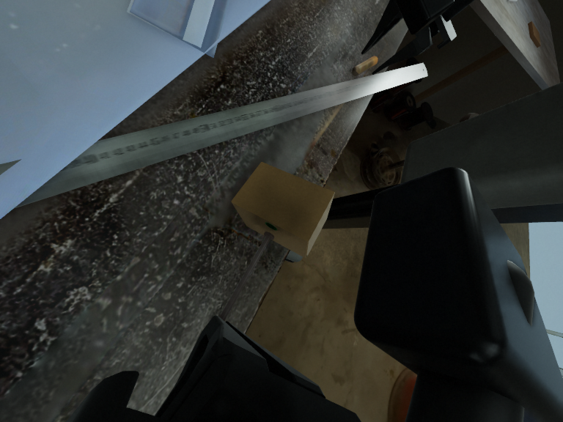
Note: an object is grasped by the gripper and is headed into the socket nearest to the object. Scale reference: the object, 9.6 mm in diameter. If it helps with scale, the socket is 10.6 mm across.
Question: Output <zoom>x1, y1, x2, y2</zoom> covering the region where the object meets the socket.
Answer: <zoom>210, 170, 310, 270</zoom>
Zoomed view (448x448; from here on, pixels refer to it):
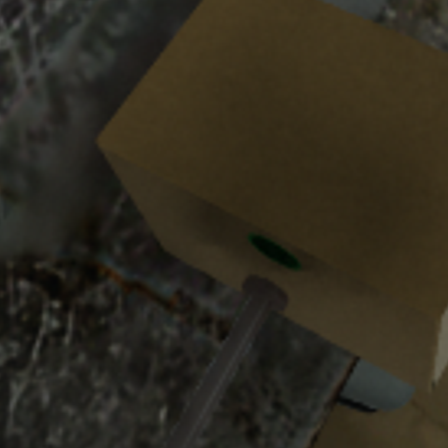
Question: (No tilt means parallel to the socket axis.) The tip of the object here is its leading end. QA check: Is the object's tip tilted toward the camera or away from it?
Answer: The tip is tilted 9° away from the camera.
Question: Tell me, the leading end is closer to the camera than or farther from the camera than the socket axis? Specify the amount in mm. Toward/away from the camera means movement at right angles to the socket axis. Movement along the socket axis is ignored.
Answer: Hard to tell from this view: probably between 0.0 mm and 11.0 mm farther. A closer look or another angle would help.
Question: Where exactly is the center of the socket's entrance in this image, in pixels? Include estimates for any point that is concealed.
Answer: (274, 252)
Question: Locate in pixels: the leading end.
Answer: (269, 285)
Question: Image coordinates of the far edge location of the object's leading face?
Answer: (264, 293)
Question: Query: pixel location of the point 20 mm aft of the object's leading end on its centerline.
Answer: (218, 376)
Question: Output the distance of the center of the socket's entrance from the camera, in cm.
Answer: 16.7 cm
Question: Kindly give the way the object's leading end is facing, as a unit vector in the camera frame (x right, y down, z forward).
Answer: [0.43, -0.76, 0.49]
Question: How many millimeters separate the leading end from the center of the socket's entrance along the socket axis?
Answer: 5.2 mm
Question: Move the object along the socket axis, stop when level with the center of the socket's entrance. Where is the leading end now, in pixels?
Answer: (283, 263)
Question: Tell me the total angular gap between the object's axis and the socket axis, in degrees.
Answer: 9
